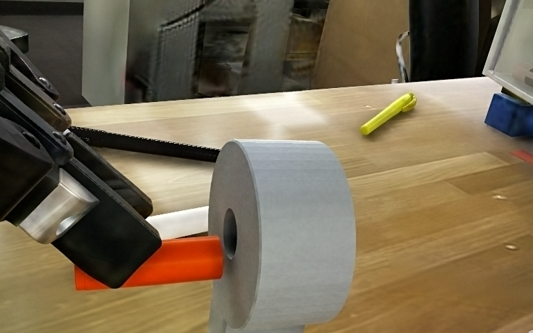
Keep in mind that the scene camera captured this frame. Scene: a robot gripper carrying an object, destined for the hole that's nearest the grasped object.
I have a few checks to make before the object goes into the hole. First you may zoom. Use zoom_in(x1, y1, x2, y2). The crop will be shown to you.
zoom_in(100, 153, 280, 333)
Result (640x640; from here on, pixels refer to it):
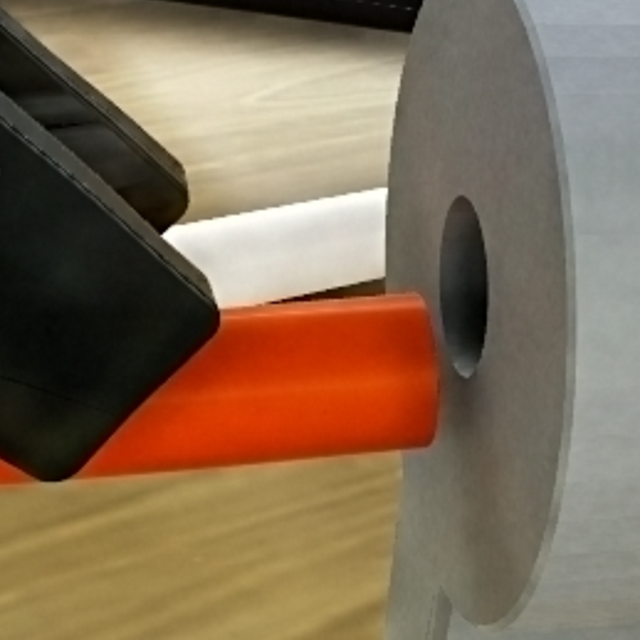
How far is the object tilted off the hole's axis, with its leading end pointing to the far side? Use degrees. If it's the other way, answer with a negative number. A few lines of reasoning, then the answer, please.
Leading end at (423, 369)
20 mm back along its center line: (209, 388)
If it were straight, that would be at (210, 379)
The difference has a component of 1.9 px to the far side
At about 1.74 px/mm, that's 1.9 / 1.74 = 1.1 mm
Its tail end leans asin(1.1 / 20) = 3° that way, so its leading end points to the near side
Answer: -3
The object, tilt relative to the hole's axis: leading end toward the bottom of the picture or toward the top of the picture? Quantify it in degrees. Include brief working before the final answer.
Leading end at (423, 369)
20 mm back along its center line: (209, 388)
If it were straight, that would be at (210, 379)
The difference has a component of 9.0 px toward the bottom of the picture
At about 11.04 px/mm, that's 9.0 / 11.04 = 0.8 mm
Its tail end leans asin(0.8 / 20) = 2° that way, so its leading end points toward the top of the picture
Answer: Up, 2°
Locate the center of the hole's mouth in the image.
(462, 285)
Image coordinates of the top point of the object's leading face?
(417, 292)
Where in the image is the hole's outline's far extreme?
(439, 288)
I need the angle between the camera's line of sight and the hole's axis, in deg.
74°
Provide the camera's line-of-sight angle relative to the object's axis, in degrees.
79°
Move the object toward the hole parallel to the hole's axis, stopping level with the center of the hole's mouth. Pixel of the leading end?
(460, 368)
